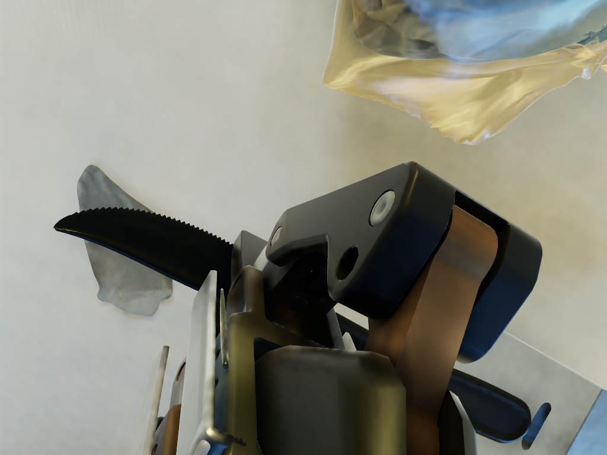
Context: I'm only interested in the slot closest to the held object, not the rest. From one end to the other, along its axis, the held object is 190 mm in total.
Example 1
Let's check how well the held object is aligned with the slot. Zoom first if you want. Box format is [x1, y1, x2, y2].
[437, 285, 607, 455]
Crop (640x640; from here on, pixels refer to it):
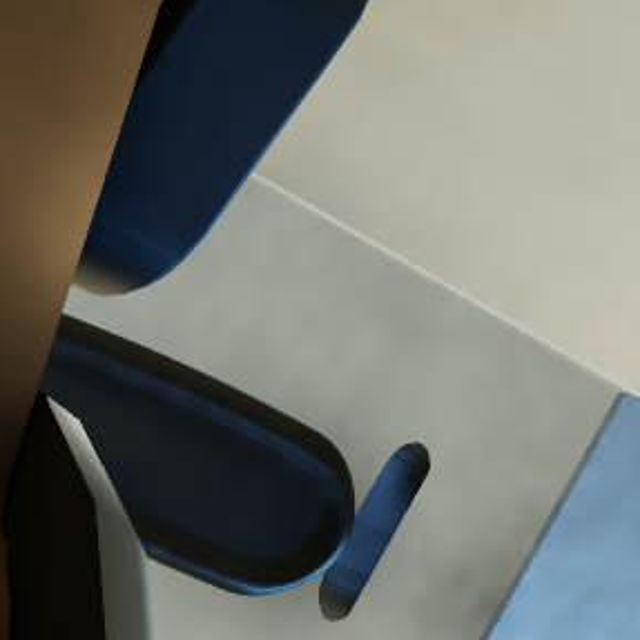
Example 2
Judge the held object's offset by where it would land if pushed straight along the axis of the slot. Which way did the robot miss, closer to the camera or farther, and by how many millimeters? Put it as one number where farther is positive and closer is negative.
-4.9 mm
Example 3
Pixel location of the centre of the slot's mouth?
[371, 529]
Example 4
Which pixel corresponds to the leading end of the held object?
[339, 542]
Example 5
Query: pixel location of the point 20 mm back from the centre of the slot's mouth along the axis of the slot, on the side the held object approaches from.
[235, 463]
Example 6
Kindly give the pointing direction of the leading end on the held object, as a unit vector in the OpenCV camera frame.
[0.85, 0.46, 0.25]
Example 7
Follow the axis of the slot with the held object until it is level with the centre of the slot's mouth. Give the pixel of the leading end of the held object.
[396, 569]
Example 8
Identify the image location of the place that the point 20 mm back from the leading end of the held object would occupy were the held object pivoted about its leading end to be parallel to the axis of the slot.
[197, 474]
